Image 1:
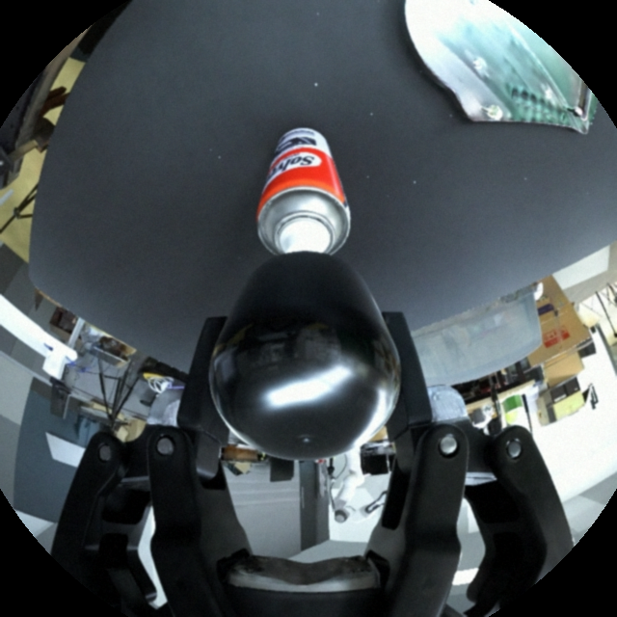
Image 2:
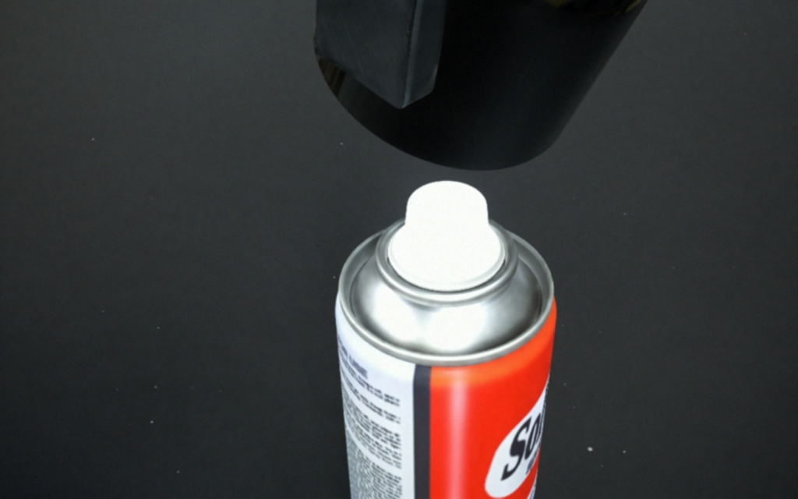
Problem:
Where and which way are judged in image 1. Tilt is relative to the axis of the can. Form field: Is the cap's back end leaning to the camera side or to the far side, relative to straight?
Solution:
The back end leans 25° to the camera side.
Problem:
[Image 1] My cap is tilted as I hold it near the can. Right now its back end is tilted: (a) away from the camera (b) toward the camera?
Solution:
b
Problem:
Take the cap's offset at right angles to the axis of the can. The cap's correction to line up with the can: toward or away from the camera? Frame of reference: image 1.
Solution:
Toward
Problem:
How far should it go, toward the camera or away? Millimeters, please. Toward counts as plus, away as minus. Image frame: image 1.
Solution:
+0.9 mm
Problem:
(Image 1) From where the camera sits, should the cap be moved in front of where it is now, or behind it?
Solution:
in front
